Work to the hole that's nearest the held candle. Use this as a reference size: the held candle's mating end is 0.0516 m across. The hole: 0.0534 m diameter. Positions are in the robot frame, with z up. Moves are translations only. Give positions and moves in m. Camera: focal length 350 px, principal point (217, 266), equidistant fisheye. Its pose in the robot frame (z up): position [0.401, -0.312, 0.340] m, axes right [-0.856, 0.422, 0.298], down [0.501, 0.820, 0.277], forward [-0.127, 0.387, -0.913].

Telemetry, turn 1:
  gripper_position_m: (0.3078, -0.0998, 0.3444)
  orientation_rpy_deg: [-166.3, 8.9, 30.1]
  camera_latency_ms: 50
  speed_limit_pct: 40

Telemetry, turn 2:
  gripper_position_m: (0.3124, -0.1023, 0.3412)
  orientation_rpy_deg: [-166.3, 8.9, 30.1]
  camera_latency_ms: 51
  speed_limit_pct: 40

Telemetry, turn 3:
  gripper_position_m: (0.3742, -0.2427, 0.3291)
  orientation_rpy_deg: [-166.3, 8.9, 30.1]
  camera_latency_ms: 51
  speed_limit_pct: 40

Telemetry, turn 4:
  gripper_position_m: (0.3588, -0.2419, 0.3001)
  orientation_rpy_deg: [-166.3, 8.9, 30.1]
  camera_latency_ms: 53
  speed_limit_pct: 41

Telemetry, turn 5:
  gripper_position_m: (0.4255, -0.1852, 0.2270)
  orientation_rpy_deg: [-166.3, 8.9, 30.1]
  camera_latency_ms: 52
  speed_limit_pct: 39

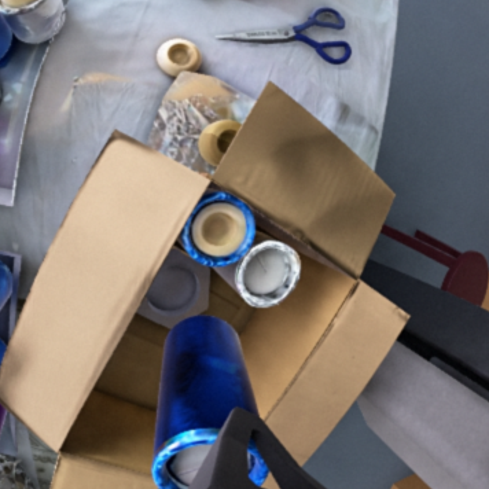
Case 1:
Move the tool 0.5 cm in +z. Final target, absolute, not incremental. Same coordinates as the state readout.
(0.4255, -0.1852, 0.2320)
